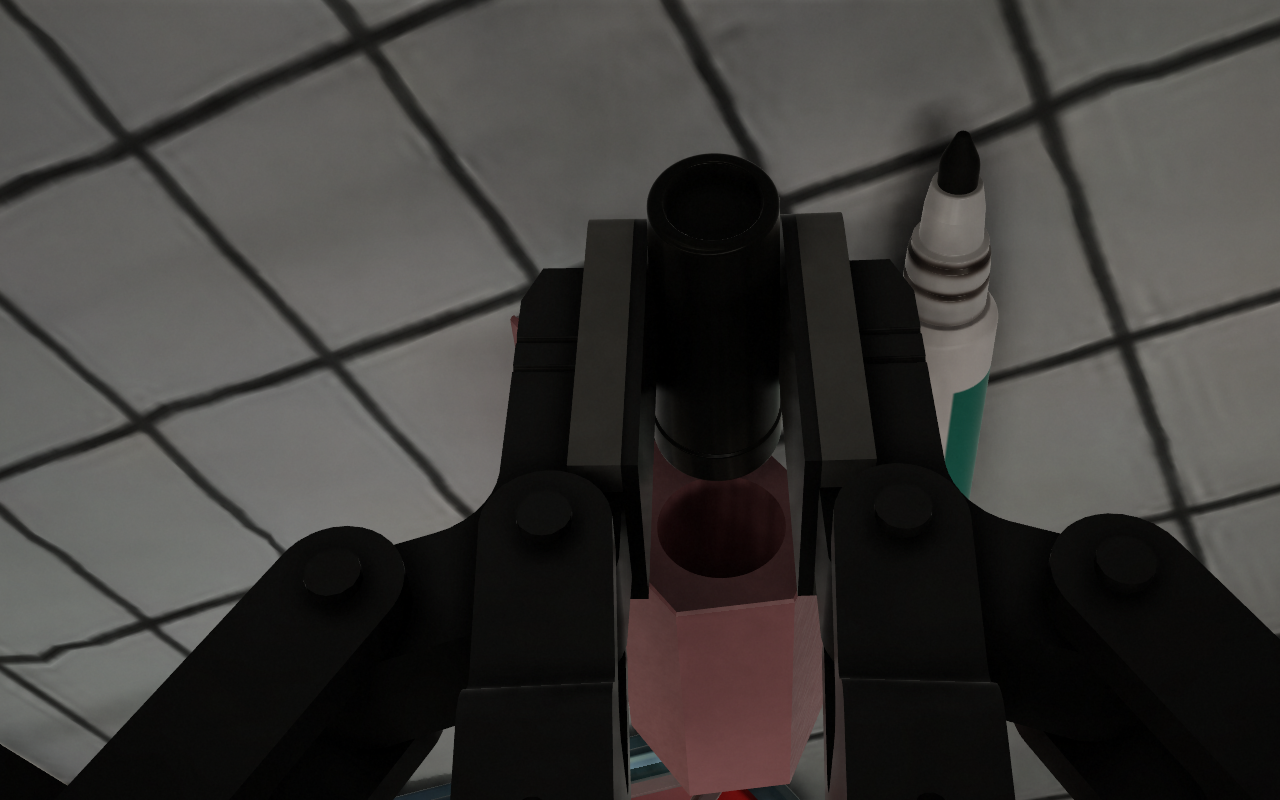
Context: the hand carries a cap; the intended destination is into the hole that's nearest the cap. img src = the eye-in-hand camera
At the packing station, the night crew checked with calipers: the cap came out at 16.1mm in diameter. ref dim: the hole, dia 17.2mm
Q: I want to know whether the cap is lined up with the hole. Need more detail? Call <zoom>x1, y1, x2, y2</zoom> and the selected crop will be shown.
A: <zoom>400, 0, 1090, 690</zoom>
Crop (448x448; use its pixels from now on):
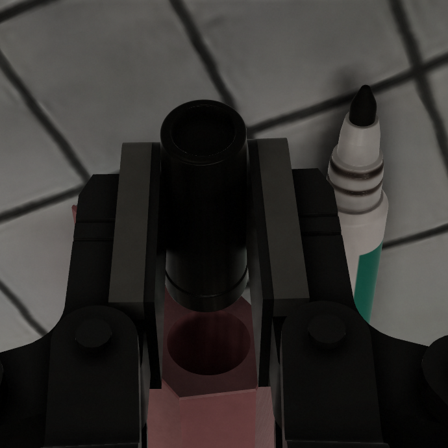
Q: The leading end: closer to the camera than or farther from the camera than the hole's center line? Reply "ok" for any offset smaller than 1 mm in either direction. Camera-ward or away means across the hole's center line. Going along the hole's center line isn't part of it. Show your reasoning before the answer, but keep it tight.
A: Leading end at [205, 278], hole at [208, 341]
Gap along the axis ≈ 16.5 mm
Pushed straight in, it lands at [207, 330]
Its miss has a component of 10.4 px farther from the camera
Scale that way ≈ 3.81 px/mm
Offset = 10.4 / 3.81 = 2.7 mm
Final answer: Farther
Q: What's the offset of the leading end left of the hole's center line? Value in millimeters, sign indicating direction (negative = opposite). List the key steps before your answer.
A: Leading end at [205, 278], hole at [208, 341]
Gap along the axis ≈ 16.5 mm
Pushed straight in, it lands at [207, 330]
Its miss has a component of 0.5 px left
Scale that way ≈ 4.84 px/mm
Offset = 0.5 / 4.84 = 0.1 mm
Final answer: 0.1
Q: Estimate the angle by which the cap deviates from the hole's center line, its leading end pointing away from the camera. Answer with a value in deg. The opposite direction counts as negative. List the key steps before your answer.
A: If it were straight, the cap would be seen about 42° from end-on
It's seen about 32° from end-on
Its tail end leans 42 - 32 = 10° closer to the camera, so its leading end points farther from the camera
Final answer: 10
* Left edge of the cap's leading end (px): [164, 279]
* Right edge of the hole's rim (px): [250, 339]
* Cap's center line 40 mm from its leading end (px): [203, 144]
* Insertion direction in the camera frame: [0.06, 0.68, 0.73]
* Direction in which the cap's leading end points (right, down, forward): [0.05, 0.55, 0.83]
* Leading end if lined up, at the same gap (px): [206, 288]
